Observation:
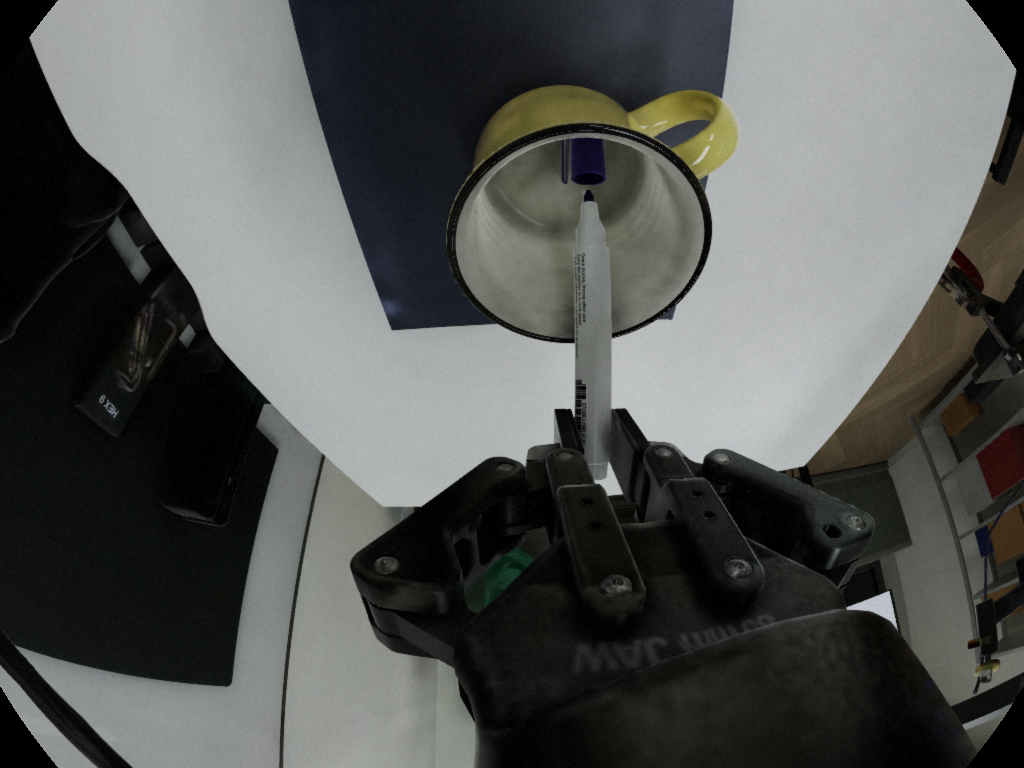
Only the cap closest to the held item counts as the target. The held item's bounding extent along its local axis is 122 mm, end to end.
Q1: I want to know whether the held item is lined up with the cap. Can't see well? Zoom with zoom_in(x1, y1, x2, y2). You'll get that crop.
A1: zoom_in(520, 150, 630, 260)
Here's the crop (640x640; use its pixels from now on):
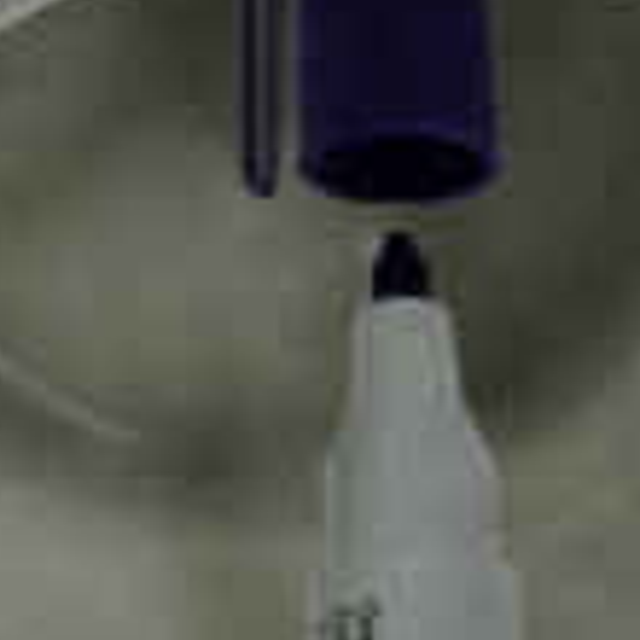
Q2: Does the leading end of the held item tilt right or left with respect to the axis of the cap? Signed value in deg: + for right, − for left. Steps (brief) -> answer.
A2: Leading end at (398, 232)
30 mm back along its center line: (415, 598)
If it were straight, that would be at (407, 611)
The difference has a component of 7.7 px right
At about 13.85 px/mm, that's 7.7 / 13.85 = 0.6 mm
Its tail end leans asin(0.6 / 30) = 1° that way, so its leading end points left
Answer: -1
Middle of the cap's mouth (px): (399, 169)
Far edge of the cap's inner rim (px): (400, 202)
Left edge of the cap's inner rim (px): (310, 170)
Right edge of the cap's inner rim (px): (487, 169)
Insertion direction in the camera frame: [0.01, -1.00, -0.09]
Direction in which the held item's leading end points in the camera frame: [0.01, -1.00, 0.02]
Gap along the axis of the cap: 4.5 mm
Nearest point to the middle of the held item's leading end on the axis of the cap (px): (401, 223)
